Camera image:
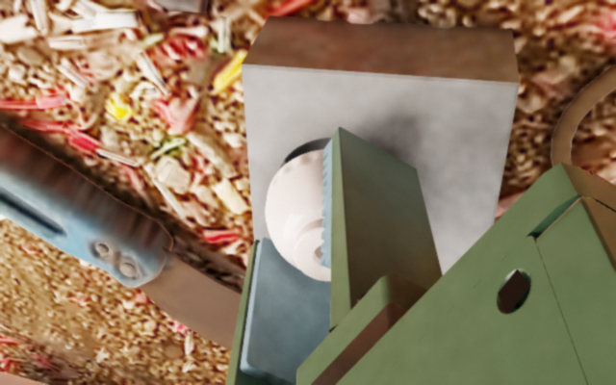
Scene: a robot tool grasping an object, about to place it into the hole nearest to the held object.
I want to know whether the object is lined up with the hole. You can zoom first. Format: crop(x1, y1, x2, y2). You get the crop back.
crop(220, 70, 510, 360)
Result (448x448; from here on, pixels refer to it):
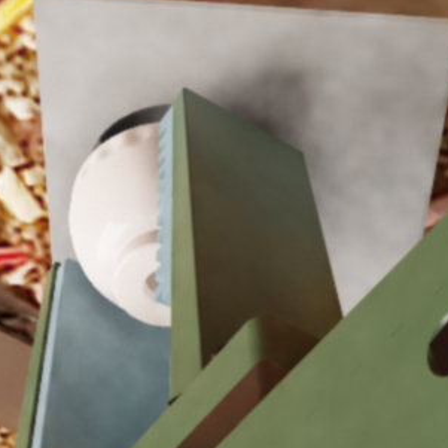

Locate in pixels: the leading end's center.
[169, 204]

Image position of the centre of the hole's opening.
[185, 191]

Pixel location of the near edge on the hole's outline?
[206, 107]

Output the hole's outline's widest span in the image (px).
204 px

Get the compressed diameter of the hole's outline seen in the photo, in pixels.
163 px

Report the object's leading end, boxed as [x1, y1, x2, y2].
[72, 121, 267, 279]

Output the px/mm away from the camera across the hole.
4.4

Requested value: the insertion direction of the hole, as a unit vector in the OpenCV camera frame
[0.17, -0.58, 0.80]

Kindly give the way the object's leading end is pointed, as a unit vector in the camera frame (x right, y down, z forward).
[0.04, -0.57, 0.82]

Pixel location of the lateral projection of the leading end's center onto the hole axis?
[181, 206]

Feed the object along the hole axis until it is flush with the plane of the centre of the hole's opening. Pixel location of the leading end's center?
[173, 189]

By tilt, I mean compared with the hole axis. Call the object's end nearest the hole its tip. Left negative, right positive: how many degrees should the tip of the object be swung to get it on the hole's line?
7°

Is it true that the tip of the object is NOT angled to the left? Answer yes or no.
no

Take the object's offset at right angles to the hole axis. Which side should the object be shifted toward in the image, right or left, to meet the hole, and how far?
Right, 2.2 mm

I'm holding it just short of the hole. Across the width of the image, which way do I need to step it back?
To the right.

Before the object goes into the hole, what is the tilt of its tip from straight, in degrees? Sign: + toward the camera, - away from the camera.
-2°
